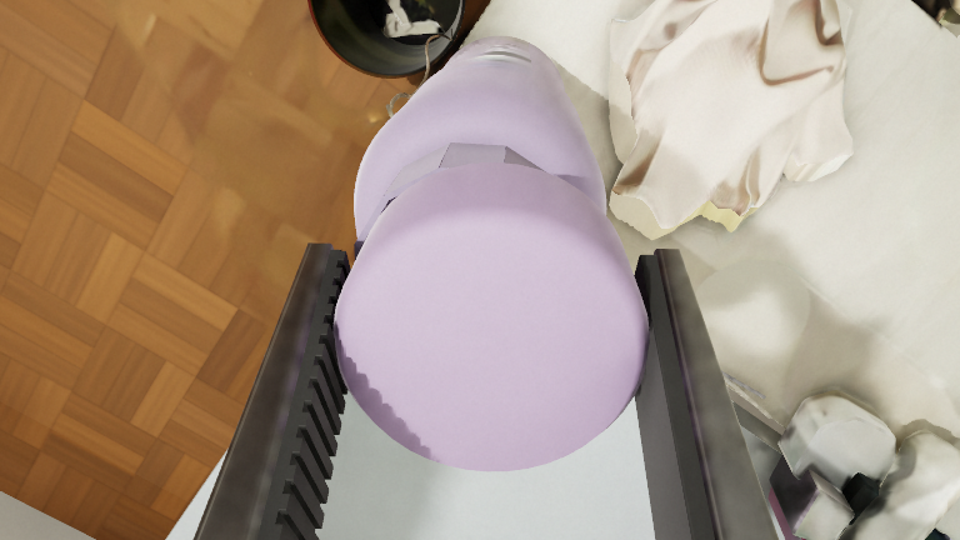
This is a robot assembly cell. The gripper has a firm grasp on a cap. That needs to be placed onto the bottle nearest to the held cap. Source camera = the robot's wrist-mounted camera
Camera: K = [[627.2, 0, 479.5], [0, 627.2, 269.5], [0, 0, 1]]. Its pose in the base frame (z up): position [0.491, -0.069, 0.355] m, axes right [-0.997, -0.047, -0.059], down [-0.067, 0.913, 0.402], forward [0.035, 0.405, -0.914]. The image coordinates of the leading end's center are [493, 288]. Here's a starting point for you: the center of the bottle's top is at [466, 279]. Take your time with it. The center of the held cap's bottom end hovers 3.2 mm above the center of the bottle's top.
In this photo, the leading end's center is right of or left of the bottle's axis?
Right

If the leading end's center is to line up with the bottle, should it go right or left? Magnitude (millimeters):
Left, 5.8 mm

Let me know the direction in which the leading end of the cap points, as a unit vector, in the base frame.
[0.02, -0.07, -1.00]

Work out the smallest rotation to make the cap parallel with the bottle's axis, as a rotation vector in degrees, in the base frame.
[4, 1, 0]

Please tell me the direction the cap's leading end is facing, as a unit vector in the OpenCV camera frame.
[0.05, -0.47, 0.88]

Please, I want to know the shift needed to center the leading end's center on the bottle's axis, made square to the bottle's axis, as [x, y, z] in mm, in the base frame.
[5.8, -0.1, 0.0]

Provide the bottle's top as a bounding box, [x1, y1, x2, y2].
[354, 168, 581, 376]

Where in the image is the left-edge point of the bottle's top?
[351, 263]

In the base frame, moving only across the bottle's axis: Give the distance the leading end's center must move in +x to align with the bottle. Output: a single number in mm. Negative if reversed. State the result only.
5.8

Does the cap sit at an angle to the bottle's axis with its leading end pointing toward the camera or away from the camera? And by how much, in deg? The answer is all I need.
Toward, 4°

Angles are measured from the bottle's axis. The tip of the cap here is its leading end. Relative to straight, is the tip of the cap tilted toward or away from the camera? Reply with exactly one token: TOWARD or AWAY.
TOWARD

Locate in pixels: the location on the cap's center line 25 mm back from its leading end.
[489, 359]

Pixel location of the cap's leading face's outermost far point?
[476, 392]
